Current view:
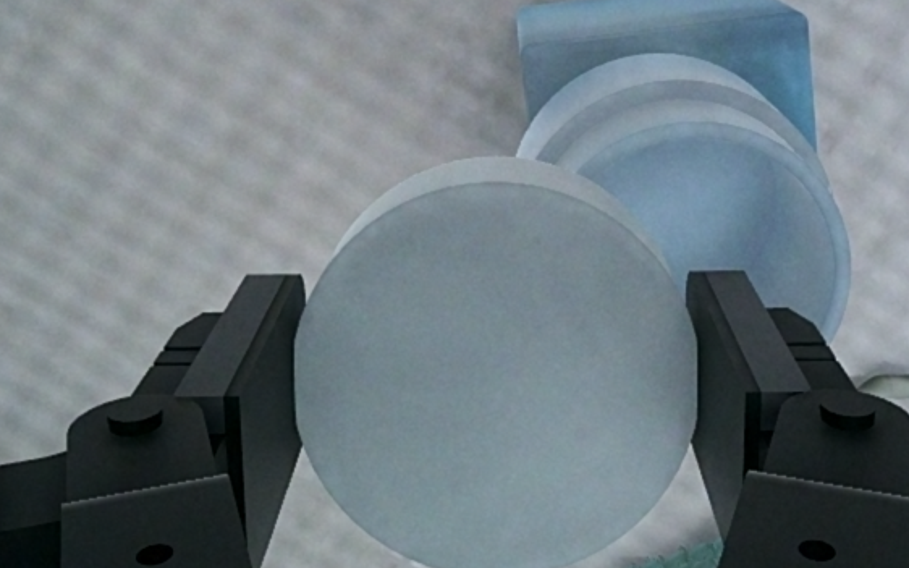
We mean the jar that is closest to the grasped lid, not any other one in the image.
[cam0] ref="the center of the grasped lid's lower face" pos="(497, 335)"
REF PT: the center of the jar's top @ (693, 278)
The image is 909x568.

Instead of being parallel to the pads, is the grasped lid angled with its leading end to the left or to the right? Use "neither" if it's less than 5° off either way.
neither
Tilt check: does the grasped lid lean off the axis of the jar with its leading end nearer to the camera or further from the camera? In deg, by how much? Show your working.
Leading end at (497, 335)
10 mm back along its center line: (496, 361)
If it were straight, that would be at (498, 367)
The difference has a component of 5.6 px nearer to the camera
At about 7.3 px/mm, that's 5.6 / 7.3 = 0.8 mm
Its back end leans asin(0.8 / 10) = 5° that way, so its leading end points further from the camera
So: Further, 5°
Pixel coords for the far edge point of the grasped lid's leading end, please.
(538, 507)
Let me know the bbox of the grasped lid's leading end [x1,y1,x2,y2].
[315, 156, 681, 509]
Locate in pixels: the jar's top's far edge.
(724, 424)
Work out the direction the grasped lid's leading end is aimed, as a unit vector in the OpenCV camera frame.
[0.02, -0.11, 0.99]
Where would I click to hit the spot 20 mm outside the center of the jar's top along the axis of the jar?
(719, 336)
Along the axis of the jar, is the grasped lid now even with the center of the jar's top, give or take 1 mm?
No
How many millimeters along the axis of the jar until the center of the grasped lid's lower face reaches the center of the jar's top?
5.5 mm
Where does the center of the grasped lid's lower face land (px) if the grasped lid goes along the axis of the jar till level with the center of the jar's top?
(497, 319)
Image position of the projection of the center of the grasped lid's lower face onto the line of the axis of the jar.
(699, 292)
